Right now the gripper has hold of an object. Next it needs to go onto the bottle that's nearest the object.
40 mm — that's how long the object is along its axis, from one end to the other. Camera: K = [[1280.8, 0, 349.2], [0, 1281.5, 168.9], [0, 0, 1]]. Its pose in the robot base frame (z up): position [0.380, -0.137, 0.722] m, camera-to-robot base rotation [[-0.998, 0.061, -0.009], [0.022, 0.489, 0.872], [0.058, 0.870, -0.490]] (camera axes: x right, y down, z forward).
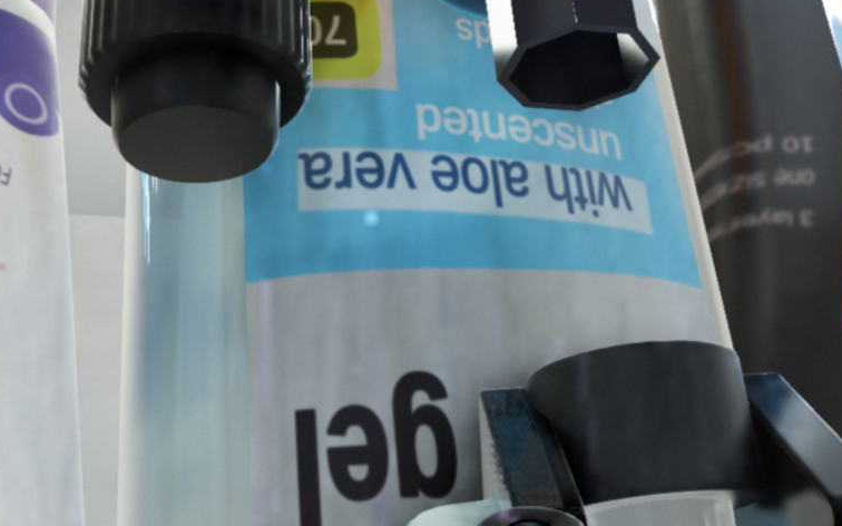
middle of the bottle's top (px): [578, 69]
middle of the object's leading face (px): [629, 368]
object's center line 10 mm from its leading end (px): [643, 449]
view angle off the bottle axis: 58 deg
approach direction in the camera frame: [-0.06, -0.87, 0.49]
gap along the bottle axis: 36 mm
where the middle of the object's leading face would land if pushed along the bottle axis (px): [586, 120]
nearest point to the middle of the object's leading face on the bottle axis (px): [623, 330]
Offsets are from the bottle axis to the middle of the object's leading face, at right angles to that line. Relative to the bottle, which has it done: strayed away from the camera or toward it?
away
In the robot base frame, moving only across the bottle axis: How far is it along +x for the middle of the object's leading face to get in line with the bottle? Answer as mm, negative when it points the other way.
+3
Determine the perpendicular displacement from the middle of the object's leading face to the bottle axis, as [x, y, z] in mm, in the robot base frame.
[2.9, -12.8, 0.0]
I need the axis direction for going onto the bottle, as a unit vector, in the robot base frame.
[0.00, 0.00, -1.00]
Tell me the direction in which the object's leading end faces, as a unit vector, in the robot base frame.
[0.02, -0.10, -1.00]
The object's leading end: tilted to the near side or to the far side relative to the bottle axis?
near side
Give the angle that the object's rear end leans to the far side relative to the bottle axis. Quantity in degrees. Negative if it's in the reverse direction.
+6
